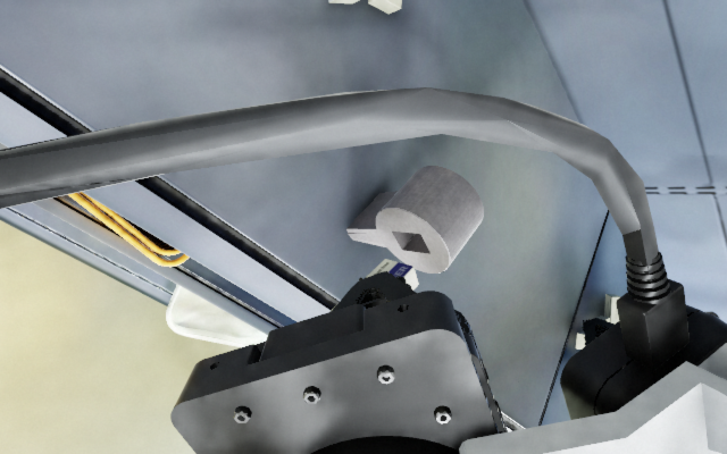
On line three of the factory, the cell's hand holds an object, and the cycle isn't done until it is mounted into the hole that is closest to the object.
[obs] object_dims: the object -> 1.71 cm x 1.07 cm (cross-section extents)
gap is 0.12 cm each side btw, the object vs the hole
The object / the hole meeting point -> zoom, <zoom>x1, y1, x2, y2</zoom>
<zoom>350, 210, 470, 330</zoom>
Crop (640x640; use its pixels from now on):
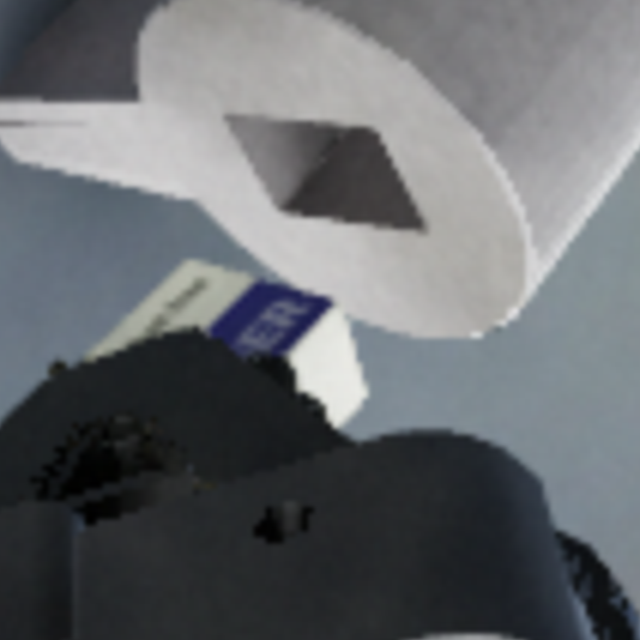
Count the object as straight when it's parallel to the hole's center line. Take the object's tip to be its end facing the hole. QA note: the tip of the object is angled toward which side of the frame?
Right
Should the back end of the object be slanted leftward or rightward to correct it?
It should be slanted rightward.
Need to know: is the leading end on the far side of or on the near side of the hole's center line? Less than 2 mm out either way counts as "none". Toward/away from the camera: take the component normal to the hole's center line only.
Near side
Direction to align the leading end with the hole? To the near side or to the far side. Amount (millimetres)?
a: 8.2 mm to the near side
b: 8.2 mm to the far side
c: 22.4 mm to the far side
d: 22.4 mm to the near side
b
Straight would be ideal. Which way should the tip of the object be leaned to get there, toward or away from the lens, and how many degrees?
Toward the lens, 6°
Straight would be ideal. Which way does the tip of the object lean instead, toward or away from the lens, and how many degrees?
Away from the lens, 6°
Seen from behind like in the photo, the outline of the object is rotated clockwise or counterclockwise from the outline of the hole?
clockwise
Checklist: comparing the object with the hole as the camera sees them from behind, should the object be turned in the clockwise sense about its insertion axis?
No
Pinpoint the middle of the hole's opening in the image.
(323, 172)
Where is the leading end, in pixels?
(277, 325)
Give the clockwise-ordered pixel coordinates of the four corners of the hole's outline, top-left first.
(220, 112), (374, 127), (431, 234), (277, 213)
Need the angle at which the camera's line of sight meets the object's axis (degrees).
57°
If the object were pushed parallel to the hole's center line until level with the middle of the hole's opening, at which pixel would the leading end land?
(398, 172)
